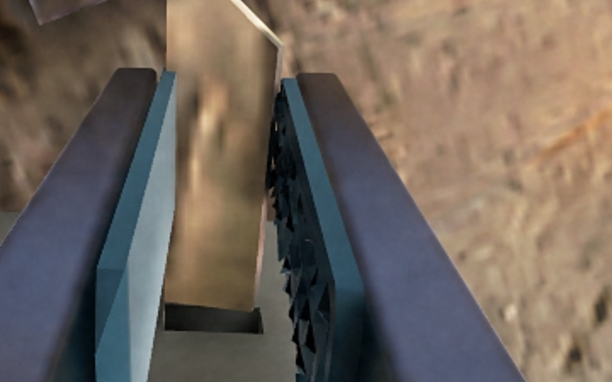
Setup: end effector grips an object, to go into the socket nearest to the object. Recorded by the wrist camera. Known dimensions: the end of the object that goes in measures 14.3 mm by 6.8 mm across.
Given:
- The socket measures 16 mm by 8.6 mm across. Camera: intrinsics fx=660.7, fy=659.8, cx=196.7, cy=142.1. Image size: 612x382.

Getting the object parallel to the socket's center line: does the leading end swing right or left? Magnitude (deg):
0°

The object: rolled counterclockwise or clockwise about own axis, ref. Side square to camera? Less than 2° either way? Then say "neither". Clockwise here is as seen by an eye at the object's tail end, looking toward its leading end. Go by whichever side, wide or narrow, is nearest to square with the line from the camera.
clockwise

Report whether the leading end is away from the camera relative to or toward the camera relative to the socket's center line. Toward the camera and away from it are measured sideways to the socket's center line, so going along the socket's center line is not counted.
toward

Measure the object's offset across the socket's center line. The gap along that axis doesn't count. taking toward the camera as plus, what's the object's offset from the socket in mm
+3.5 mm

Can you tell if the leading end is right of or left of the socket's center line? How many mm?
left, 0.2 mm

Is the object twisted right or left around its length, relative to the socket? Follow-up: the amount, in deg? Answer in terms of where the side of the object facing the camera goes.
left, 13°

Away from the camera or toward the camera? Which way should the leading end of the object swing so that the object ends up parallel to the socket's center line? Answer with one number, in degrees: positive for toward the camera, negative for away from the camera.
0

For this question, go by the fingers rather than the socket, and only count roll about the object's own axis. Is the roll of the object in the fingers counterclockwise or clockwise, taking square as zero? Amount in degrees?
clockwise, 11°

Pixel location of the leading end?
(212, 297)

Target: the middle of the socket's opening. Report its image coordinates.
(212, 318)

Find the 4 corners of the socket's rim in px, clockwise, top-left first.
(164, 304), (260, 307), (264, 334), (161, 330)

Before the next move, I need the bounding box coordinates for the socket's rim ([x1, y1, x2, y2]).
[161, 304, 264, 334]

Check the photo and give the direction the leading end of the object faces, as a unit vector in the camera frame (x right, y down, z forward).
[-0.04, 0.97, 0.24]

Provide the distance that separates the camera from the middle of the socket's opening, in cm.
11.1 cm

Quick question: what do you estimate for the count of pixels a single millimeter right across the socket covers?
6.2

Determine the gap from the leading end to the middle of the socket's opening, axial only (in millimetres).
5.5 mm

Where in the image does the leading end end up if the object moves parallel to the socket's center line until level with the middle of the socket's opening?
(210, 329)

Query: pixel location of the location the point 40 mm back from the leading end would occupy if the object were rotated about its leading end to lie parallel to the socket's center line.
(222, 38)
